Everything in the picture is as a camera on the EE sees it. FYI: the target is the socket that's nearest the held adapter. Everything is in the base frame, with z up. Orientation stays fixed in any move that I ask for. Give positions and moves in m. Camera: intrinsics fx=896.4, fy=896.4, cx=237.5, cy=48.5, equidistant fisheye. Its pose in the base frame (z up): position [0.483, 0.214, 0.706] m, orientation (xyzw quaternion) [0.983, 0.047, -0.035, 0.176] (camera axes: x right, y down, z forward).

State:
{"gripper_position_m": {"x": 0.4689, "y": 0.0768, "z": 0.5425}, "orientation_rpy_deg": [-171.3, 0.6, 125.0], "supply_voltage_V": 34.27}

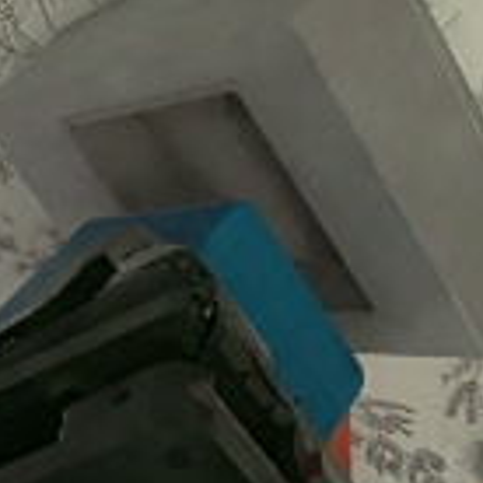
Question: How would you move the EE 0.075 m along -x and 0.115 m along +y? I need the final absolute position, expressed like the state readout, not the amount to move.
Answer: {"x": 0.3939, "y": 0.1918, "z": 0.5425}
